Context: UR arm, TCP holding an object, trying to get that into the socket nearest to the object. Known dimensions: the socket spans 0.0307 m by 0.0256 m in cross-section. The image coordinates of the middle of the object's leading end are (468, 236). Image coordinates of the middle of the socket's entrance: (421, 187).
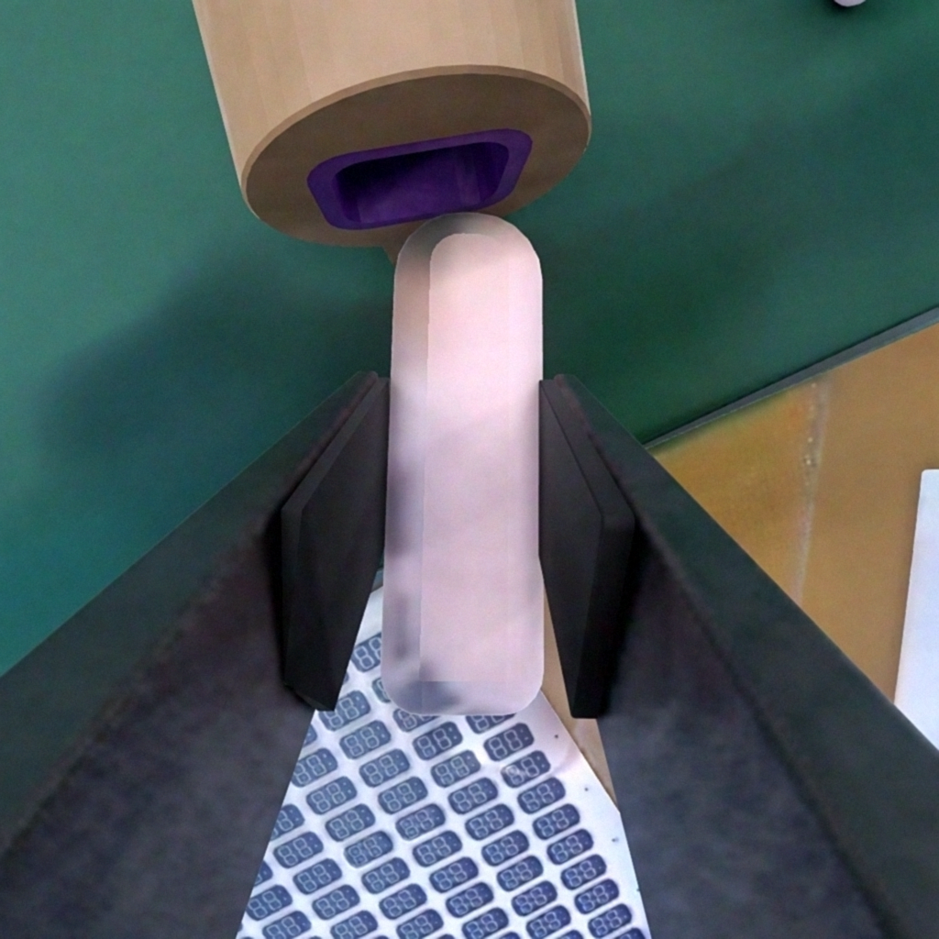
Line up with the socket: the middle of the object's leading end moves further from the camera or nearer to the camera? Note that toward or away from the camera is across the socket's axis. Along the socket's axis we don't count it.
nearer
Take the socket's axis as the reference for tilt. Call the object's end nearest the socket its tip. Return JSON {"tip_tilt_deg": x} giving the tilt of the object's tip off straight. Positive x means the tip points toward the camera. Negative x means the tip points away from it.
{"tip_tilt_deg": -17}
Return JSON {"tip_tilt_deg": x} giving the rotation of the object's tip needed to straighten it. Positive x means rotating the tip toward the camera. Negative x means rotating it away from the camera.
{"tip_tilt_deg": 17}
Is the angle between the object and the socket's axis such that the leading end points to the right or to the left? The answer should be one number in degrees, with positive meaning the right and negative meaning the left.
11
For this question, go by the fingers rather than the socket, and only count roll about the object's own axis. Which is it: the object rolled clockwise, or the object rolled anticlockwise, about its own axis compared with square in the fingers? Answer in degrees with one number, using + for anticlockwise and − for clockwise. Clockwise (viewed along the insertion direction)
-3
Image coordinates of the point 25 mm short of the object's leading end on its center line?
(466, 346)
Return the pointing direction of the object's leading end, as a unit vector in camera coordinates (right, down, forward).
[0.02, -0.99, 0.12]
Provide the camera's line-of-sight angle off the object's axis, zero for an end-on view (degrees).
57 deg
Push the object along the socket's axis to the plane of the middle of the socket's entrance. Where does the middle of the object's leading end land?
(463, 212)
